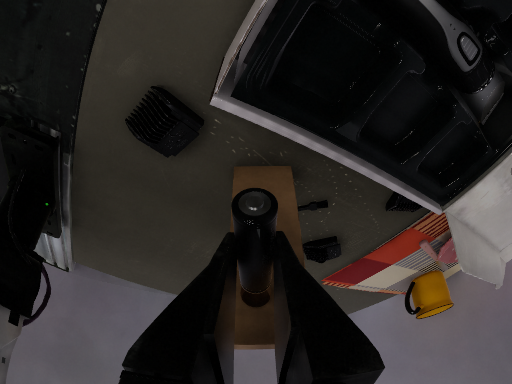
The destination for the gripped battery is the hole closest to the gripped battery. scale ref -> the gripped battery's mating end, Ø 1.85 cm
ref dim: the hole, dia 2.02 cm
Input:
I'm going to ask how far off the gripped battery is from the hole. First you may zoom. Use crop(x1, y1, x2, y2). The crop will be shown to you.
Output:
crop(180, 200, 330, 350)
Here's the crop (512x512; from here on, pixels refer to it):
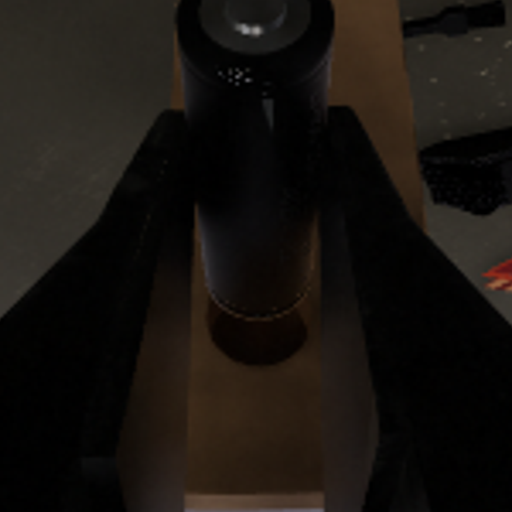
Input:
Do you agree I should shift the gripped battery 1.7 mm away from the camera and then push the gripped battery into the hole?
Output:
Not yet. That move goes the wrong way. Tilt the gripped battery's back end 4° towards the camera, pivoting on its leading end. Move the gripped battery 1.7 mm towards the camera. Then guide it straight in.
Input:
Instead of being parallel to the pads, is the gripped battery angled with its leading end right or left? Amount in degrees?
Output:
0°
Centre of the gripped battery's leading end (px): (258, 273)
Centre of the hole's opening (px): (259, 316)
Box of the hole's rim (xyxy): [206, 267, 311, 366]
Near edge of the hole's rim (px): (259, 366)
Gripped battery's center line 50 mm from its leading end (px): (256, 101)
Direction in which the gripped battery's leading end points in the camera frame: [0.01, 0.71, 0.71]
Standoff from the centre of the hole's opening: 17.6 mm
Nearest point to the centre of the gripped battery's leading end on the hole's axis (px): (258, 282)
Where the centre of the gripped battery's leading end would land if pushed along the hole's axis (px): (258, 307)
